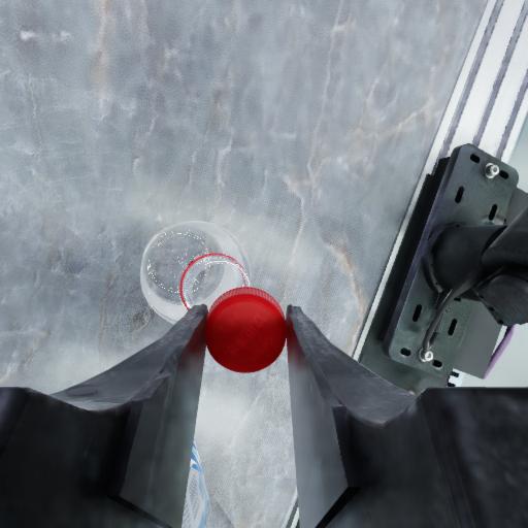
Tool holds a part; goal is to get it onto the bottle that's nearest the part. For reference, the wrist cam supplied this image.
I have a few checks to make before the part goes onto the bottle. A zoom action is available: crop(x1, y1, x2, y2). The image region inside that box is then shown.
crop(150, 220, 360, 430)
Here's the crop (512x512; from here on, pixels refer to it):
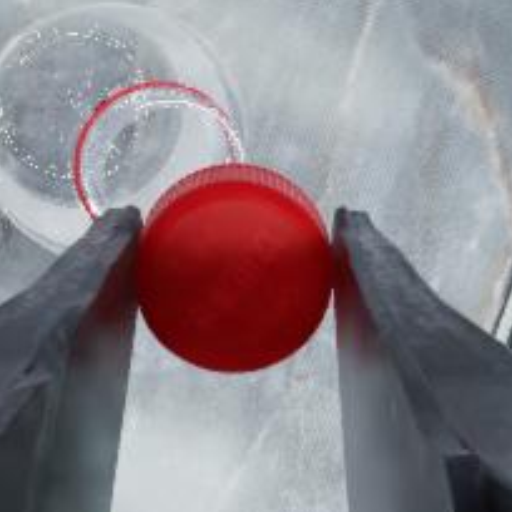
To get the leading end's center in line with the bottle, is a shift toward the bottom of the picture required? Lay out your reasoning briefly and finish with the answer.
Leading end at (234, 257), bottle at (171, 174)
Gap along the axis ≈ 11.2 mm
Pushed straight on, it lands at (217, 243)
Its miss has a component of 70.4 px toward the bottom of the picture
Scale that way ≈ 6.3 px/mm
Offset = 70.4 / 6.3 = 11.2 mm
Final answer: No
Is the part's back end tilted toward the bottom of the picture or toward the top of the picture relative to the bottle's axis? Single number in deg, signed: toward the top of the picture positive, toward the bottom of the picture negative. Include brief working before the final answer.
Leading end at (234, 257)
10 mm back along its center line: (233, 279)
If it were straight, that would be at (251, 273)
The difference has a component of 5.6 px toward the bottom of the picture
At about 7.14 px/mm, that's 5.6 / 7.14 = 0.8 mm
Its back end leans asin(0.8 / 10) = 5° that way, so its leading end points toward the top of the picture
Final answer: -5
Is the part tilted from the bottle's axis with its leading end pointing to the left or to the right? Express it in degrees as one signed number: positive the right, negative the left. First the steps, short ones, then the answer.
Leading end at (234, 257)
10 mm back along its center line: (233, 279)
If it were straight, that would be at (251, 273)
The difference has a component of 17.0 px to the left
At about 7.04 px/mm, that's 17.0 / 7.04 = 2.4 mm
Its back end leans asin(2.4 / 10) = 14° that way, so its leading end points to the right
Final answer: 14
